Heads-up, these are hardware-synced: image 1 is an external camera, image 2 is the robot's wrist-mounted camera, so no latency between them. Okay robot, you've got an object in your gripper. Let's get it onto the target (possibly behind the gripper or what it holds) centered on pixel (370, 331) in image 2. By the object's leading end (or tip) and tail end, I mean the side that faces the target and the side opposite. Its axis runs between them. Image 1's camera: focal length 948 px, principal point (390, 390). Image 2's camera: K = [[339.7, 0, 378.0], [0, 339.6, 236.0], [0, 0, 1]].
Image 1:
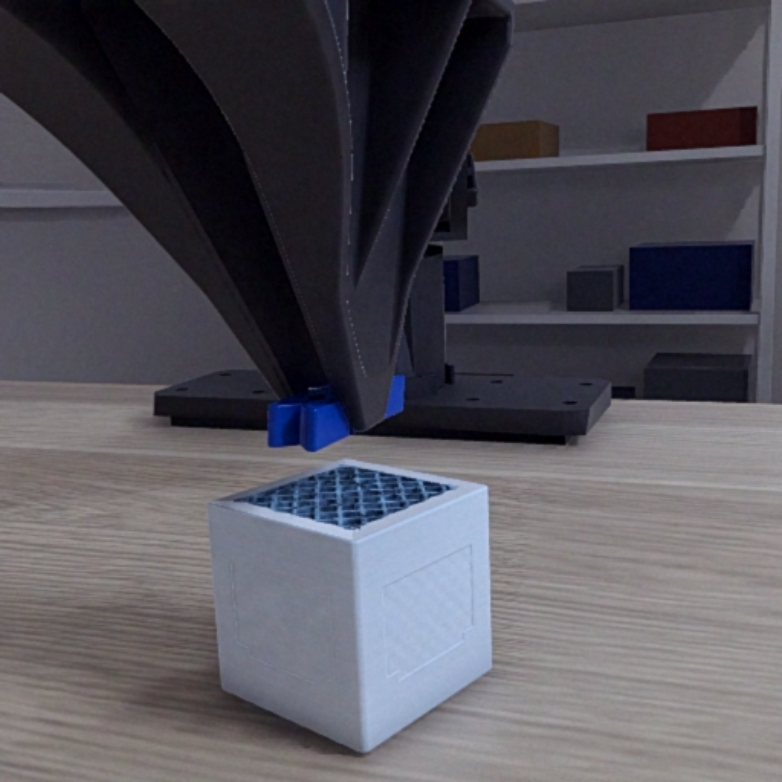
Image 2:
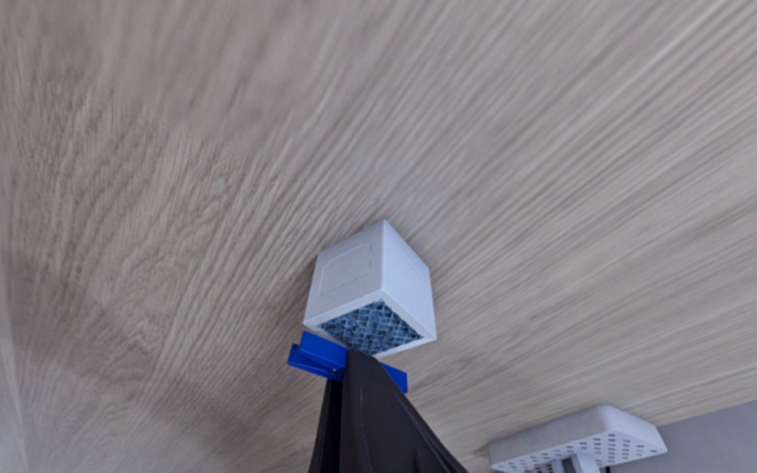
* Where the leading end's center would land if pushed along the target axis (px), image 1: (344, 485)
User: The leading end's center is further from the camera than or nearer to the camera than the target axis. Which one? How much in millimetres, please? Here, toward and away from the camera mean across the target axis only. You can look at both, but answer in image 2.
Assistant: 0.0 mm
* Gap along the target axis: 11.6 mm
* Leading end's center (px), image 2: (352, 357)
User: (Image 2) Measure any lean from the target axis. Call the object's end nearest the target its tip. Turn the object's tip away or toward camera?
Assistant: toward
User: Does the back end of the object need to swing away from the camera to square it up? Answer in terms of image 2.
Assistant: Yes
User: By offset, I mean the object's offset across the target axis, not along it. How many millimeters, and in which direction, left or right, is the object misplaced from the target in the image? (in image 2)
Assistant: 6.3 mm, left
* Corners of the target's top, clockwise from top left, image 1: (202, 503), (344, 457), (491, 485), (353, 543)
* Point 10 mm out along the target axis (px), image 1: (345, 443)
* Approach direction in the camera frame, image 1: [0.04, 0.98, 0.18]
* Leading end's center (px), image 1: (341, 428)
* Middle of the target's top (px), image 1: (348, 494)
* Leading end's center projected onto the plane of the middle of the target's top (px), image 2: (355, 330)
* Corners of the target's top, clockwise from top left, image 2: (300, 323), (383, 287), (438, 339), (361, 364)
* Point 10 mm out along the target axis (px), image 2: (369, 355)
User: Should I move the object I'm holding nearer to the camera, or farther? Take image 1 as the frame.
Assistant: I should move it nearer.
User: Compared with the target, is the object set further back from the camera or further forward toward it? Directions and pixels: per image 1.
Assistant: Further back
